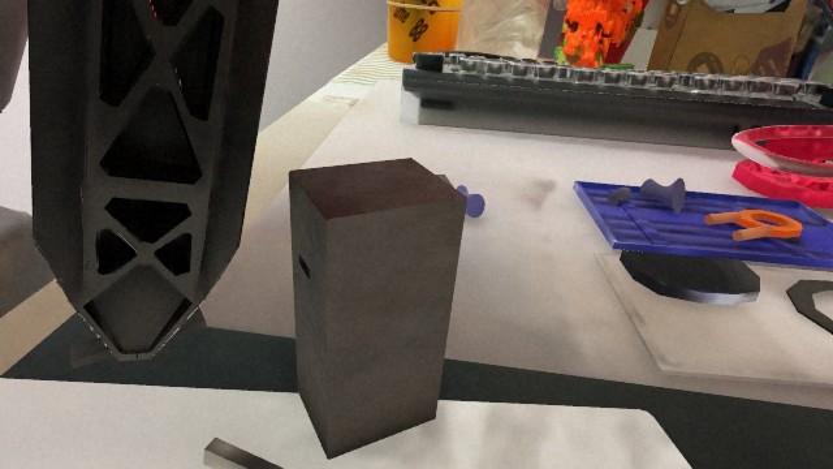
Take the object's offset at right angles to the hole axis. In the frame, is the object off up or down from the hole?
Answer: down

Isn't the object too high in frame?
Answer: No

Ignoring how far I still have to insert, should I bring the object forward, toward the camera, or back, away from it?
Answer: I should bring it forward.

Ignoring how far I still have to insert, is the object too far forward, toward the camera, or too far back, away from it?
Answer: It's too far back.

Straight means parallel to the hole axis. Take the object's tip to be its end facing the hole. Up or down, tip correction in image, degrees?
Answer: Down 5°

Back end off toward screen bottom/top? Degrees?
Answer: Toward screen bottom, 5°

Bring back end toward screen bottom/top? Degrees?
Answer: Toward screen top, 5°
